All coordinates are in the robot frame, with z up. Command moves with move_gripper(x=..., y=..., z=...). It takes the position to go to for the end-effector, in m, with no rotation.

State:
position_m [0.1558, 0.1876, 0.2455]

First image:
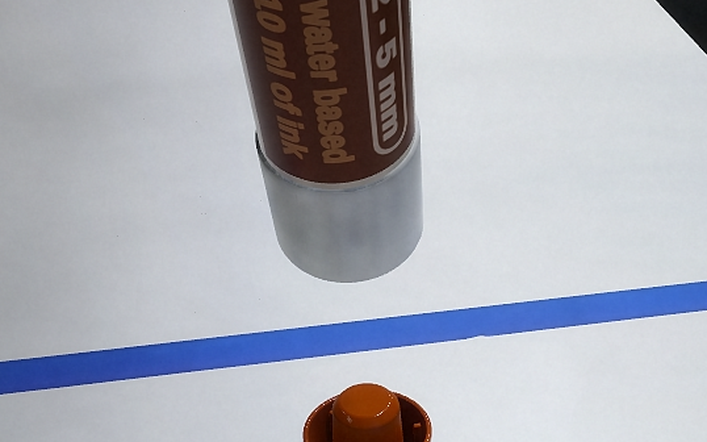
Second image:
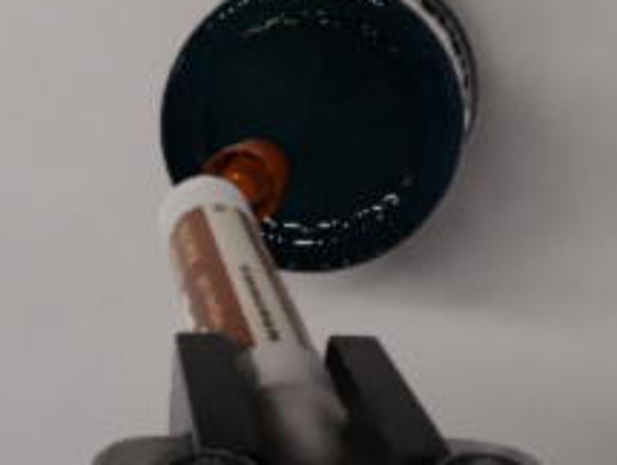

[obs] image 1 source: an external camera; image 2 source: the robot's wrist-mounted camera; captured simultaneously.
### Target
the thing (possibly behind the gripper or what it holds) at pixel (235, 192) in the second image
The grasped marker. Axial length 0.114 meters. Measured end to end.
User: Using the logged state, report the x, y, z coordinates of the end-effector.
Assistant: [0.1558, 0.1876, 0.2455]
